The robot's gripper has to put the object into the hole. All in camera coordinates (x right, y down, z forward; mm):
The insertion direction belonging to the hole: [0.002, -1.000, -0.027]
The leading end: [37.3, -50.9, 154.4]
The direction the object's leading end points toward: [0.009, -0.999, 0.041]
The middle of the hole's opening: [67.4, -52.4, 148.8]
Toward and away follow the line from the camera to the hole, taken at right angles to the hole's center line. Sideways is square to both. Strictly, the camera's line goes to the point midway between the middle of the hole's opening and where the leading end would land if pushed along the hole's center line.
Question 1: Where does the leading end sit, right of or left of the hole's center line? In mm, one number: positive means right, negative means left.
-30

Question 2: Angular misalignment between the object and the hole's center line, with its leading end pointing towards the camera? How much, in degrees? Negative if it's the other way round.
-4

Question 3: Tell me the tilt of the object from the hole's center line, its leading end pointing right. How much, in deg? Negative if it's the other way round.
-1
